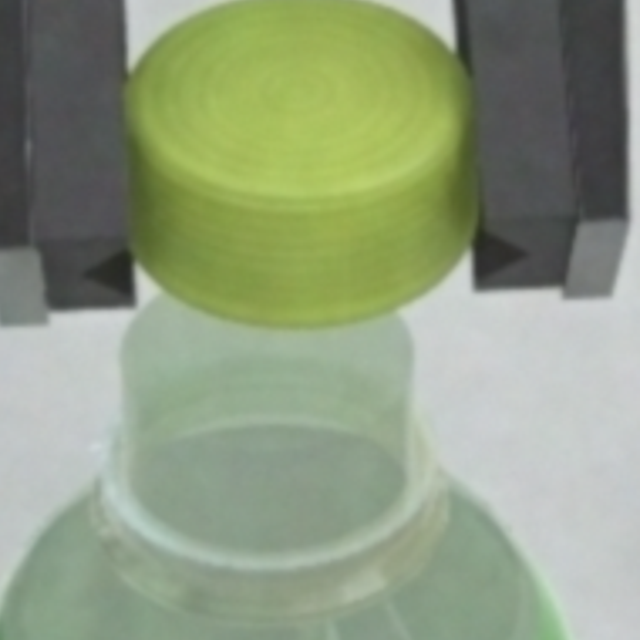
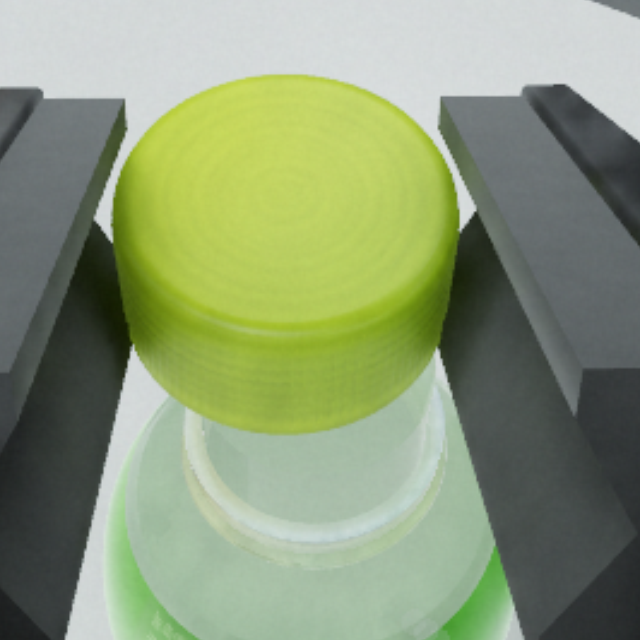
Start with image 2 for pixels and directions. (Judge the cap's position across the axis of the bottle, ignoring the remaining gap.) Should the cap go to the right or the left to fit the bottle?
It should go to the right.

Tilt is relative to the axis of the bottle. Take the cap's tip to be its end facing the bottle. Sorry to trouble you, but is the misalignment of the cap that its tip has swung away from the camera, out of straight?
No

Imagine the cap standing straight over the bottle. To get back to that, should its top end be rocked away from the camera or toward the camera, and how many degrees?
Toward the camera, 3 degrees.

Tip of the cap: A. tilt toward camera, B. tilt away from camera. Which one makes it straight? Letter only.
B

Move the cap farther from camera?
Yes

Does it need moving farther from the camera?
Yes.

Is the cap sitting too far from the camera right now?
No
